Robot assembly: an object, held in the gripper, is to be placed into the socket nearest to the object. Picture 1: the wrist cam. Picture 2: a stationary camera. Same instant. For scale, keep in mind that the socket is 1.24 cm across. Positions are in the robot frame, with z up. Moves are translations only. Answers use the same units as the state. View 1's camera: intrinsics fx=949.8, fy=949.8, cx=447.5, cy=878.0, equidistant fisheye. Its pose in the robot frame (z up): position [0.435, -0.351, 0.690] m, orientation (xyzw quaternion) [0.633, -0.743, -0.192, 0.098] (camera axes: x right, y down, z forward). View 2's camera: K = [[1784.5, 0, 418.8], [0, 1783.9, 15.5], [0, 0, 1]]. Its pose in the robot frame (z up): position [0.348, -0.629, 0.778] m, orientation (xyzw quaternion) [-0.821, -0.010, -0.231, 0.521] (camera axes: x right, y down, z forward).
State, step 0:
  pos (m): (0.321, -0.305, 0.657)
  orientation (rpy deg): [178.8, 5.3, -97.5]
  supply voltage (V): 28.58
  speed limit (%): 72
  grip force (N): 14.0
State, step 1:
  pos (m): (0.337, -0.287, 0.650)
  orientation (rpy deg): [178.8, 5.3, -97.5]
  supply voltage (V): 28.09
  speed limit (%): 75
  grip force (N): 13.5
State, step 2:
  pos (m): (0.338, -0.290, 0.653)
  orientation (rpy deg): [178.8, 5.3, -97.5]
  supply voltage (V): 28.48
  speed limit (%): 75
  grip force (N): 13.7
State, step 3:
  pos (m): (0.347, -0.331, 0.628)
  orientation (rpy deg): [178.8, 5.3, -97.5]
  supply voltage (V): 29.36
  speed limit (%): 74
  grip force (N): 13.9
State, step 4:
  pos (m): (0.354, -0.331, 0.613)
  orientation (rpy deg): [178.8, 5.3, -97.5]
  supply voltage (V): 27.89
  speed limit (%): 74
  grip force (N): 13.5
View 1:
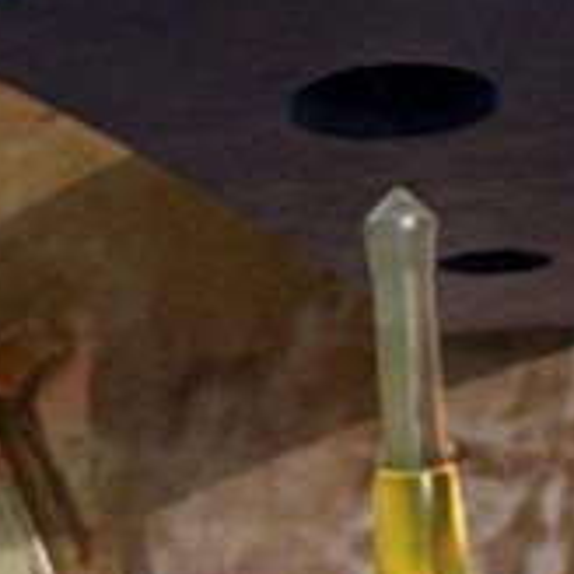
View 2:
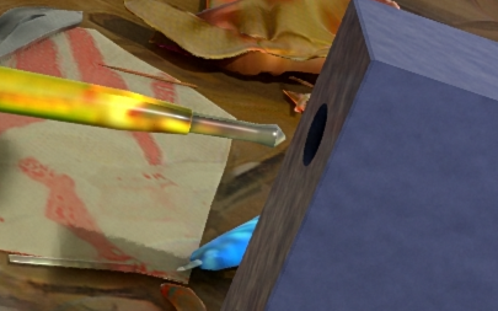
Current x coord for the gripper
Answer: 0.354 m
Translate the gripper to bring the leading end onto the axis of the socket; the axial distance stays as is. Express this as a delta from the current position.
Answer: (0.000, 0.000, 0.003)
